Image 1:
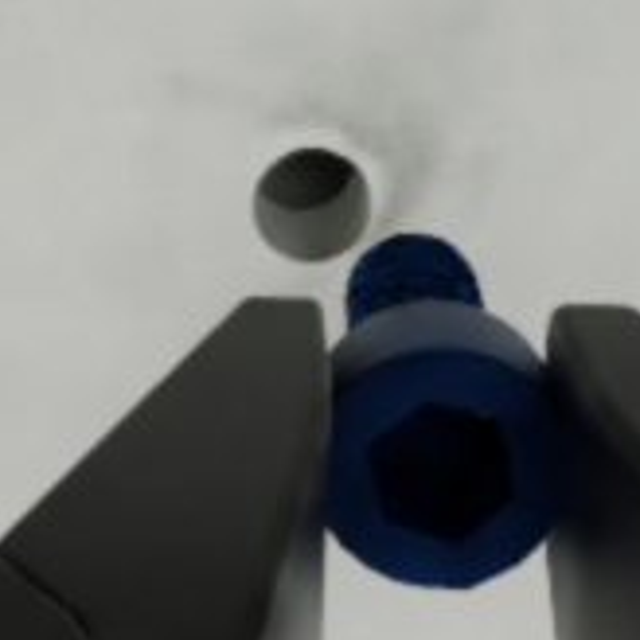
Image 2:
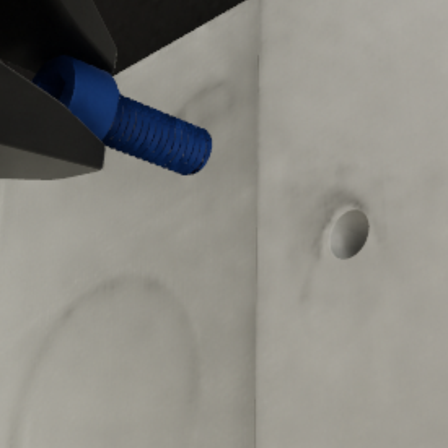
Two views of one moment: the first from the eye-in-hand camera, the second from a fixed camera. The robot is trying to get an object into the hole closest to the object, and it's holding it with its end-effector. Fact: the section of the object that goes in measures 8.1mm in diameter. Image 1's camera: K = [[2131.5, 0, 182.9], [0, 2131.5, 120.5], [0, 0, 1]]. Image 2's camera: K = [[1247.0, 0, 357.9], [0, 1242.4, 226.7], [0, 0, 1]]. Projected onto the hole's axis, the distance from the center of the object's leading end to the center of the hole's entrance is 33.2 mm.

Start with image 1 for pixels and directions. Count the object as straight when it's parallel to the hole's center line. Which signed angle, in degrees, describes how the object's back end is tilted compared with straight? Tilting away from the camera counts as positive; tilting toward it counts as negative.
-2°
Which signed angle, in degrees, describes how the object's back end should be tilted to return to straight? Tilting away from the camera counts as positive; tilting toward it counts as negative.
+2°
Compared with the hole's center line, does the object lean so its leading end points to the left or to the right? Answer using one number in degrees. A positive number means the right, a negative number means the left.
3
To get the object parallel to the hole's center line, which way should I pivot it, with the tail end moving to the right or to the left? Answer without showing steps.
right
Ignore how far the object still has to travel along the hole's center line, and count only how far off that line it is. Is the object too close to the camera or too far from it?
Too close
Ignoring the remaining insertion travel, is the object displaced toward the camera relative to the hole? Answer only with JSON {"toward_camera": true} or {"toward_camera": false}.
{"toward_camera": true}
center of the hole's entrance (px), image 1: (312, 205)
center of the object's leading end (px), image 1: (411, 294)
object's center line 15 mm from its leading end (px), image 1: (425, 379)
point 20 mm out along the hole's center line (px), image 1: (333, 289)
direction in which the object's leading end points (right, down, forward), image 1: [0.05, -0.23, 0.97]
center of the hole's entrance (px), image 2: (348, 234)
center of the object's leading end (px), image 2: (195, 152)
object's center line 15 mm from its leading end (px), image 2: (120, 123)
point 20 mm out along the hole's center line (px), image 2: (268, 196)
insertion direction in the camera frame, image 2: [0.65, 0.32, 0.69]
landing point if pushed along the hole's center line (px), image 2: (332, 219)
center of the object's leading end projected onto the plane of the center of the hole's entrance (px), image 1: (361, 153)
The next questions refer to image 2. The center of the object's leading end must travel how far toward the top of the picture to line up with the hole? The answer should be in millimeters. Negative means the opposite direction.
-1
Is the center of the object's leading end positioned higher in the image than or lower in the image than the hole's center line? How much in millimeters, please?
1 mm higher
